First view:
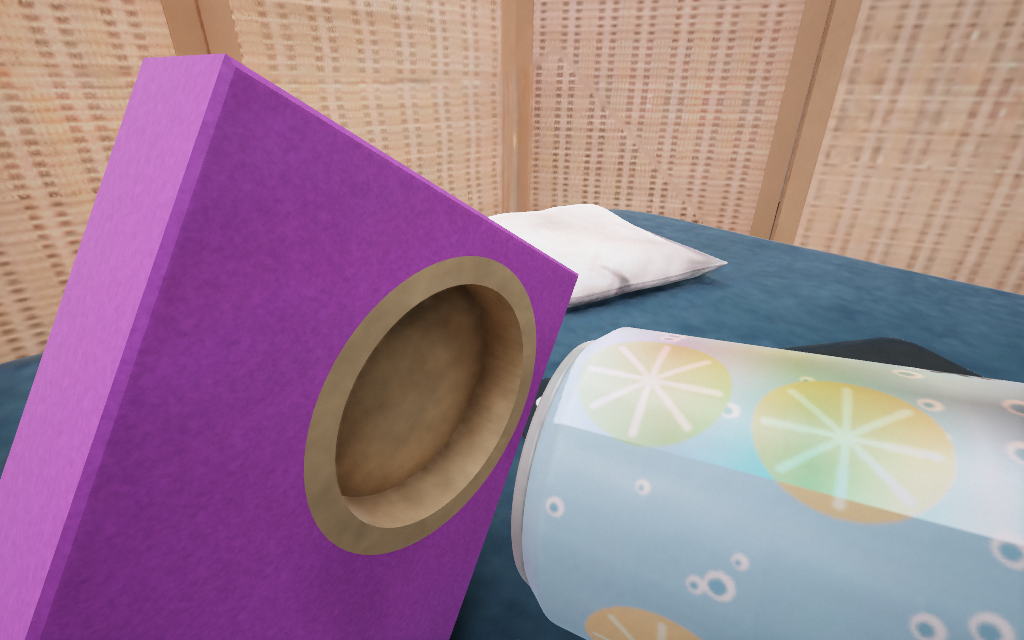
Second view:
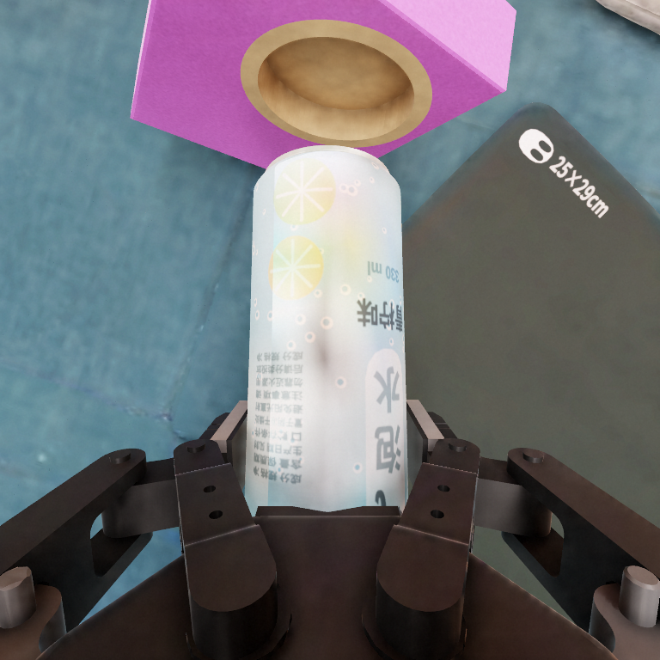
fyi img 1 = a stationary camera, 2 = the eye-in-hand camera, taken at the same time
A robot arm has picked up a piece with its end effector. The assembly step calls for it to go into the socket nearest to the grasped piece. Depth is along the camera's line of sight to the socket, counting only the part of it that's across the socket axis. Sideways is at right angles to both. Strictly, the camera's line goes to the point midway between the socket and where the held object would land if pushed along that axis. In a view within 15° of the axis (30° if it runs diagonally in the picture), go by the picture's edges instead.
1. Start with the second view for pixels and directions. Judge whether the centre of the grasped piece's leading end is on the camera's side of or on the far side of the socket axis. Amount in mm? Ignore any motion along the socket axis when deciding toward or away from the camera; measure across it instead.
camera's side, 2.9 mm
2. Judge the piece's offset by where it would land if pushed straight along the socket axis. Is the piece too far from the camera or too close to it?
Too close to the camera, by 2.9 mm.
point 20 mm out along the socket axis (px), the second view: [328, 148]
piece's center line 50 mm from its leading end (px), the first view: [875, 554]
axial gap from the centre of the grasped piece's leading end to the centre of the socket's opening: 34.4 mm
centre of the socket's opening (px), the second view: [335, 98]
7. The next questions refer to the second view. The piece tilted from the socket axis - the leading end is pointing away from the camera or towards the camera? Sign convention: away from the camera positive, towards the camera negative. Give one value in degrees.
7
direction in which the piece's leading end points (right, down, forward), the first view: [-0.85, -0.14, 0.50]
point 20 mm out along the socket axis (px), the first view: [511, 441]
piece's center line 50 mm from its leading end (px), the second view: [325, 309]
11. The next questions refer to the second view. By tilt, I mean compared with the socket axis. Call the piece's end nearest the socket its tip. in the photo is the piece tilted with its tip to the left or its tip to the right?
left
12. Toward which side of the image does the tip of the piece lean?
Left
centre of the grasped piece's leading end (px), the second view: [327, 182]
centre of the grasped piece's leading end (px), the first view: [571, 457]
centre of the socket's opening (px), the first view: [447, 406]
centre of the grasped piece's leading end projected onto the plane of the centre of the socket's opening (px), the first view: [450, 394]
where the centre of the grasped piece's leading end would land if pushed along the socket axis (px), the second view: [339, 94]
